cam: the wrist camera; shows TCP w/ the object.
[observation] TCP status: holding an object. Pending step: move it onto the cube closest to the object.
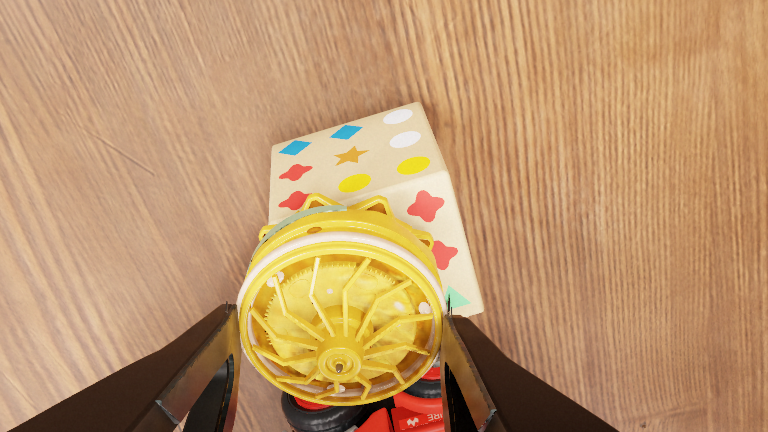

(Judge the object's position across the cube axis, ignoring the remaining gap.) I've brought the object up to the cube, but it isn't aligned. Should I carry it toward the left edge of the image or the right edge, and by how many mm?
The right edge, 10.1 mm
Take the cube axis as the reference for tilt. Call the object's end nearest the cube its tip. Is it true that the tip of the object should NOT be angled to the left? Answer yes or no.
no
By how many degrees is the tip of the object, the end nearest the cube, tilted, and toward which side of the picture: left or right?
6° to the right
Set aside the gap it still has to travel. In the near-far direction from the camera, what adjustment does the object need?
Move it farther from the camera.
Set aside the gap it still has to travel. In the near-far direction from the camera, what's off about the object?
It's too near the camera.
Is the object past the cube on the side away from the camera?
No
